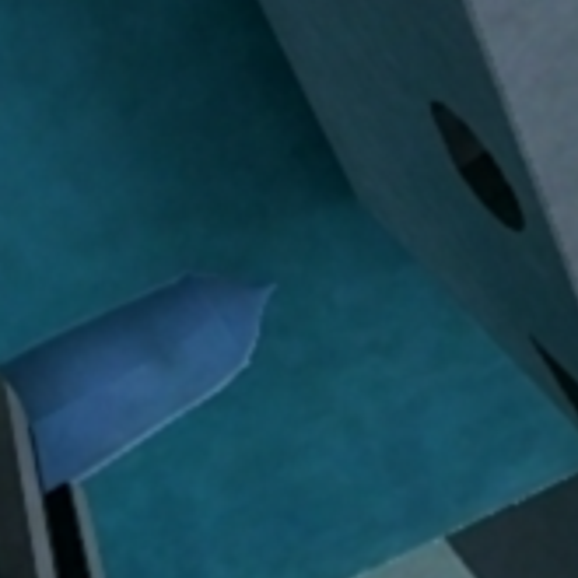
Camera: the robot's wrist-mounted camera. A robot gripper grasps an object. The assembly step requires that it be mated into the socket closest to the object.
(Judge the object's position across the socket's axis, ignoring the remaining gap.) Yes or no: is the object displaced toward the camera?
No
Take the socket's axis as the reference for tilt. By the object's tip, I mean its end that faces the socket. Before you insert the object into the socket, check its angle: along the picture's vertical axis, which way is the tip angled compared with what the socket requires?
Down
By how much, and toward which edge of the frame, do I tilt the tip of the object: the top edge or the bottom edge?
3.7° toward the top edge
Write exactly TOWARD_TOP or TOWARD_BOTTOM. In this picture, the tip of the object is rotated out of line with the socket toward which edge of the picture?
TOWARD_BOTTOM
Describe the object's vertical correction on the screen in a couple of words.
Move it down
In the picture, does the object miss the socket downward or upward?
It misses upward in the picture.
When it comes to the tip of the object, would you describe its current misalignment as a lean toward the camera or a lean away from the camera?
Away
